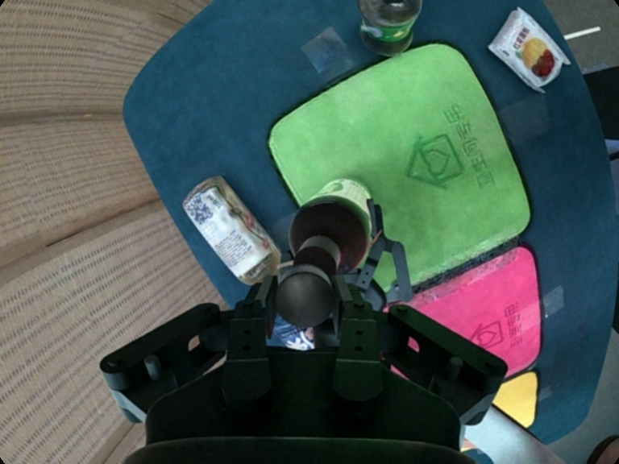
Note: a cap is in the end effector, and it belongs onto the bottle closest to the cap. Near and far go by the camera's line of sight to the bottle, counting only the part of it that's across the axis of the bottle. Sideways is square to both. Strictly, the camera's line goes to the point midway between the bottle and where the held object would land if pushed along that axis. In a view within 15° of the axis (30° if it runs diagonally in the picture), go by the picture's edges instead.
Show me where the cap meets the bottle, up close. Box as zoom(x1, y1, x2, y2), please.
zoom(220, 200, 340, 320)
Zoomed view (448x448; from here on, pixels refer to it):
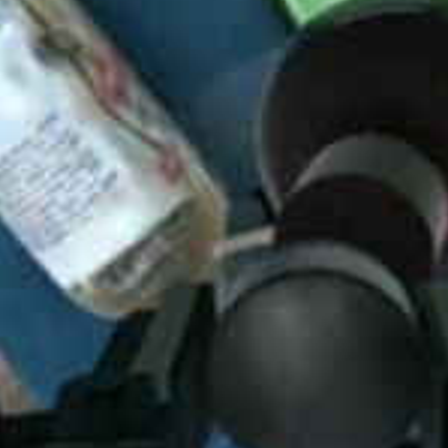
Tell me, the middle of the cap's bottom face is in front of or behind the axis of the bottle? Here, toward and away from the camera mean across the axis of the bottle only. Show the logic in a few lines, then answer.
Leading end at x=315, y=336, bottle at x=352, y=251
Gap along the axis ≈ 10.5 mm
Pushed straight on, it lands at x=330, y=306
Its miss has a component of 58.7 px away from the viewer
Scale that way ≈ 5.08 px/mm
Offset = 58.7 / 5.08 = 11.6 mm
Answer: behind
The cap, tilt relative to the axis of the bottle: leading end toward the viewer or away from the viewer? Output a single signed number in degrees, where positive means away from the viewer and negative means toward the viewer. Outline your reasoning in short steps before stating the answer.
Leading end at x=315, y=336
20 mm back along its center line: x=315, y=374
If it were straight, that would be at x=281, y=404
The difference has a component of 36.5 px toward the viewer
At about 5.45 px/mm, that's 36.5 / 5.45 = 6.7 mm
Its tail end leans asin(6.7 / 20) = 20° that way, so its leading end points away from the viewer
Answer: 20
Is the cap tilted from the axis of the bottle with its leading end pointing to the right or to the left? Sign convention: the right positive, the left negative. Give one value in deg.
-7
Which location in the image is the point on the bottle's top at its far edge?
x=320, y=314
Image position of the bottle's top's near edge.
x=386, y=182
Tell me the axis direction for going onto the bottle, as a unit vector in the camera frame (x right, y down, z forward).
[0.23, -0.31, 0.92]
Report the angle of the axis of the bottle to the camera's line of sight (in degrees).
29
